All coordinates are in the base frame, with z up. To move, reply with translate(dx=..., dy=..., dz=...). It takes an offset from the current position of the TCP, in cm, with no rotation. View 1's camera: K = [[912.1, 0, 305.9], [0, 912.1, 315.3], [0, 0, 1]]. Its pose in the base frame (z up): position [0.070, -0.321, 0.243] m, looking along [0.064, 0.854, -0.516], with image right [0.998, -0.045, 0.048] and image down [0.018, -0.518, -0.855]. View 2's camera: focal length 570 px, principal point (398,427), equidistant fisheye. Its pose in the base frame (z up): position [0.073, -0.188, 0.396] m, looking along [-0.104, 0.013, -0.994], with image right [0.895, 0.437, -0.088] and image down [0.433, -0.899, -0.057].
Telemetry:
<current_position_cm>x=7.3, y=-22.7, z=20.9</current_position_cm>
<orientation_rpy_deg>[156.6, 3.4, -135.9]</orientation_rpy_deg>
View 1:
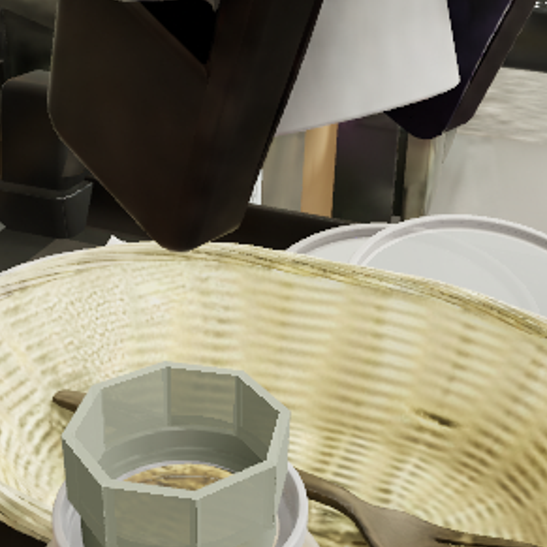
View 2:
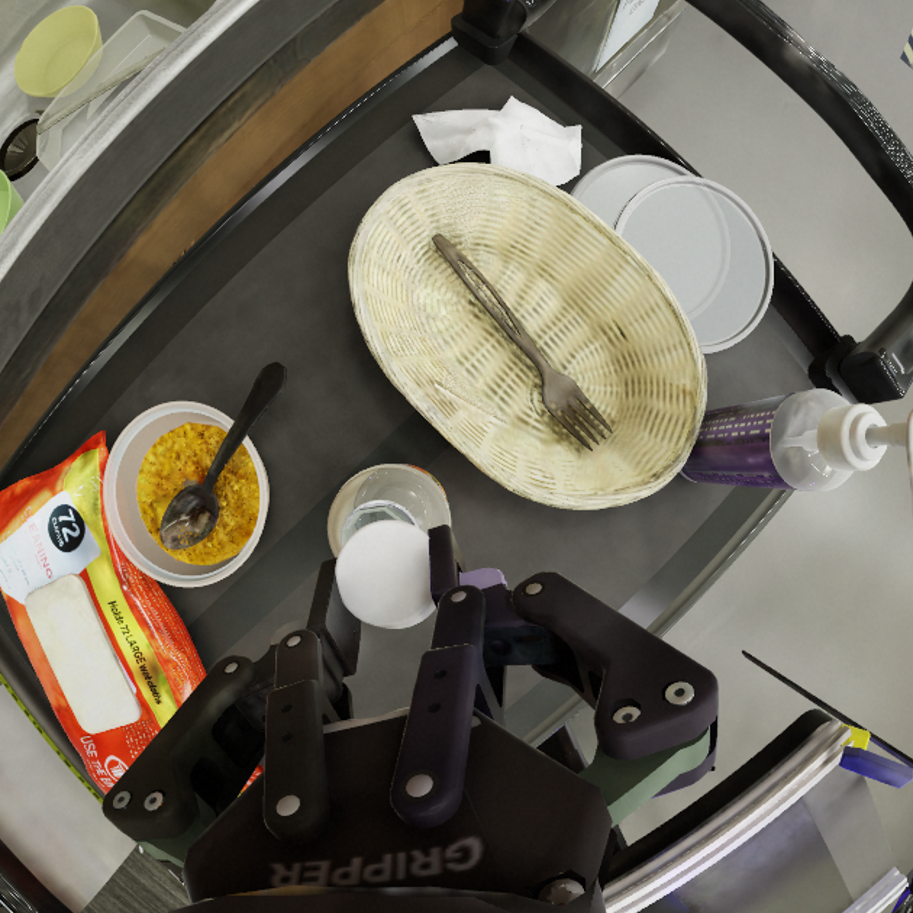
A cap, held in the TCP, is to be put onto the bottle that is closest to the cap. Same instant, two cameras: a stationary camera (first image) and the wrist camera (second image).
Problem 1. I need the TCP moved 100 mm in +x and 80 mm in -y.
translate(dx=10.0, dy=-8.0, dz=0.0)
